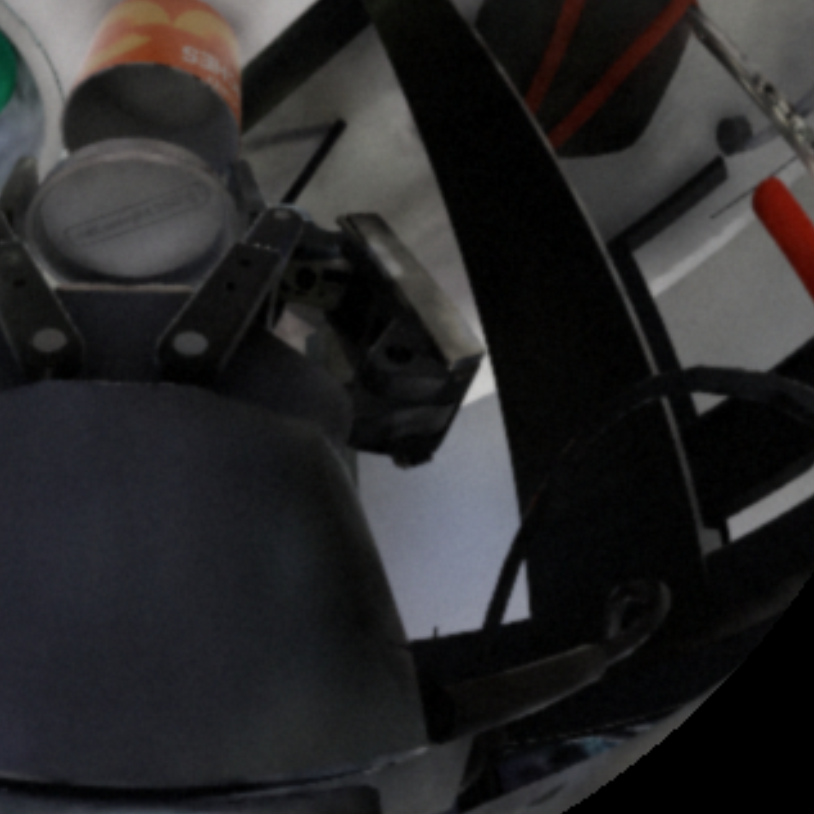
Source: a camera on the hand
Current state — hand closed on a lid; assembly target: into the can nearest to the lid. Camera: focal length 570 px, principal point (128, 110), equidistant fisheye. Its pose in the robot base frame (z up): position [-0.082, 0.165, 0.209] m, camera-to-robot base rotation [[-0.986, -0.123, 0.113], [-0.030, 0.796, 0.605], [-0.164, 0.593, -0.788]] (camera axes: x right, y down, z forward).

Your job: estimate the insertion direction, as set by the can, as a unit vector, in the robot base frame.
[0.00, 0.00, -1.00]
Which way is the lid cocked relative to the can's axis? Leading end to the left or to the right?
left
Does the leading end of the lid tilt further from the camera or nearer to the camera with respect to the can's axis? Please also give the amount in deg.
4.9° further
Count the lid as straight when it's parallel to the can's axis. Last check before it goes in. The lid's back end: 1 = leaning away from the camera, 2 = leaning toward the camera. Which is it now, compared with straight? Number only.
2
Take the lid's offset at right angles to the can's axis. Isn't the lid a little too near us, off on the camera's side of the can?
No
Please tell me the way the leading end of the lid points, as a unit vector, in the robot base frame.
[0.15, 0.07, -0.99]
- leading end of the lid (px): (132, 215)
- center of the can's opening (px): (149, 139)
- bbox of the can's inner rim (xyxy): [63, 64, 236, 201]
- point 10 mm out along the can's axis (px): (145, 157)
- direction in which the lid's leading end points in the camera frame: [0.01, -0.55, 0.84]
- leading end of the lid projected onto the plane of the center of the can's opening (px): (147, 146)
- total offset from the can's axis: 3.6 mm
